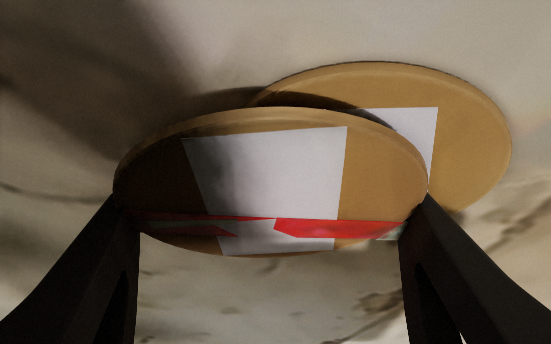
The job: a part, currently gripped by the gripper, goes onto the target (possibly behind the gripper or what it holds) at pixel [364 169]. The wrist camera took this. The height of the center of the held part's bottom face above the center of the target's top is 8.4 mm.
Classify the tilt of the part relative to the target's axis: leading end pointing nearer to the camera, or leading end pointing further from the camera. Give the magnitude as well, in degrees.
4 degrees nearer
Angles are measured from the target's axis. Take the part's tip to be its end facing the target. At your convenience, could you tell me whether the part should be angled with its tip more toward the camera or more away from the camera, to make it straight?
Away
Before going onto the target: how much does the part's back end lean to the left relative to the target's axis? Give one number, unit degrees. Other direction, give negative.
-5
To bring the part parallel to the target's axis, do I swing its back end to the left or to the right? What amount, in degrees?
5 degrees left
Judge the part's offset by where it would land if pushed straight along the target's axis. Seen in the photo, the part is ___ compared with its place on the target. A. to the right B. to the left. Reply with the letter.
B
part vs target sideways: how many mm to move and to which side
17.1 mm, right
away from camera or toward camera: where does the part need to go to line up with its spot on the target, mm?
away from camera, 4.1 mm
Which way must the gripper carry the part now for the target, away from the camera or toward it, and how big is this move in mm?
Away from the camera, 4.1 mm.
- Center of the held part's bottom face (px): (274, 194)
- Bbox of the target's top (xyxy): [221, 72, 513, 233]
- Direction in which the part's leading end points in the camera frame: [-0.07, -0.90, 0.43]
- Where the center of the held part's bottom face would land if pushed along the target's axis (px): (276, 156)
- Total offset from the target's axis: 17.6 mm
